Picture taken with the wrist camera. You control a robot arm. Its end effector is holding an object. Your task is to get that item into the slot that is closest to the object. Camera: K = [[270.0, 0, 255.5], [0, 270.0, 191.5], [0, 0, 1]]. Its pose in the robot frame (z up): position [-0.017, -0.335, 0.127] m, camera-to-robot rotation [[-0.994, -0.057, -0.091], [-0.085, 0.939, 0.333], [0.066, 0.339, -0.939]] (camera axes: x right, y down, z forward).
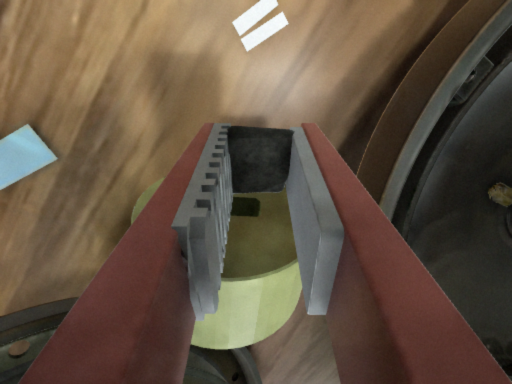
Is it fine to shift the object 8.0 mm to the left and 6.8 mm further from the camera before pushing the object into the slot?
Not yet. Swing the object's rear end 18 deg further from the camera, pivoting on its leading end. Then make that move, and guide it straight in.
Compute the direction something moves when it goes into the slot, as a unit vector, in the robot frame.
[0.00, 0.97, -0.24]
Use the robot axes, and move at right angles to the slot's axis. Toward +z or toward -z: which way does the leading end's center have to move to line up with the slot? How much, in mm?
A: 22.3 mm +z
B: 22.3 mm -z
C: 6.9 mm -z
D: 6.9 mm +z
C
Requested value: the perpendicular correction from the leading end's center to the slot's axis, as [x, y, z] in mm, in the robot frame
[7.7, -1.7, -6.9]
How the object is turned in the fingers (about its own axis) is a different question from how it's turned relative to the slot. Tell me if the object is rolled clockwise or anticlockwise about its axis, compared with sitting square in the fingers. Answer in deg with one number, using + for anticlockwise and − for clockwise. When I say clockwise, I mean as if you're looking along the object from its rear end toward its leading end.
1
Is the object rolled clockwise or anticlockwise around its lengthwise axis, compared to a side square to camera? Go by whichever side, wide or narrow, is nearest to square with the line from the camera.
Anticlockwise
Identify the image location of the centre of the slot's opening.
(229, 205)
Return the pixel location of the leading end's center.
(256, 189)
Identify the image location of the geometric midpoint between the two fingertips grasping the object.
(259, 158)
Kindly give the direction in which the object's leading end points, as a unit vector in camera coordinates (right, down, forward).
[-0.08, 0.63, 0.78]
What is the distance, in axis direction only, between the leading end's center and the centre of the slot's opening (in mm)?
11.6
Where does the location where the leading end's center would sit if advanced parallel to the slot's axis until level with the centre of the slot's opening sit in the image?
(252, 220)
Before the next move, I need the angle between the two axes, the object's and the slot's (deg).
18
